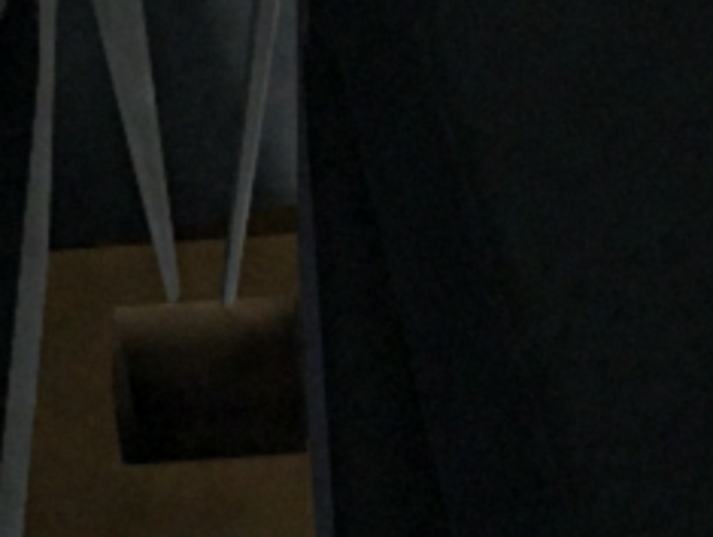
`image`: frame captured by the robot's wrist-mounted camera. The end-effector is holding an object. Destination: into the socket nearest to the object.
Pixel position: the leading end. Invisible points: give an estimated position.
(200, 296)
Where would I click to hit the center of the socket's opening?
(210, 379)
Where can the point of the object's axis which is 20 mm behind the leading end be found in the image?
(197, 147)
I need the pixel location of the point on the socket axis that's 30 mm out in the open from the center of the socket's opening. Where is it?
(192, 220)
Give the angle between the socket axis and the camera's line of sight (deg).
15.7
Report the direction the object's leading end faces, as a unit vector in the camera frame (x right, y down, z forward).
[0.06, 0.45, 0.89]
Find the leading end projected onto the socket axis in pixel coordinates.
(200, 295)
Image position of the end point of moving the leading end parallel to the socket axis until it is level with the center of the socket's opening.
(209, 380)
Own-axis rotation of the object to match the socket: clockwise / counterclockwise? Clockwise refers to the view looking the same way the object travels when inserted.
counterclockwise
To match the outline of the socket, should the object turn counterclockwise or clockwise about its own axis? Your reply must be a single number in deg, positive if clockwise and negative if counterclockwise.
-9.4
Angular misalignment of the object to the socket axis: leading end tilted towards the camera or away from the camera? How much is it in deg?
4.3° towards
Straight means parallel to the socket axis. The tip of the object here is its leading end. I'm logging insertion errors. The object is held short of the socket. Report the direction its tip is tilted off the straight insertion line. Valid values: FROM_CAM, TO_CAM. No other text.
TO_CAM
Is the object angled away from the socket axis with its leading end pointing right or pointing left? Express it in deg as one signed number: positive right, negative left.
-1.8
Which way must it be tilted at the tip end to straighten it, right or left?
right
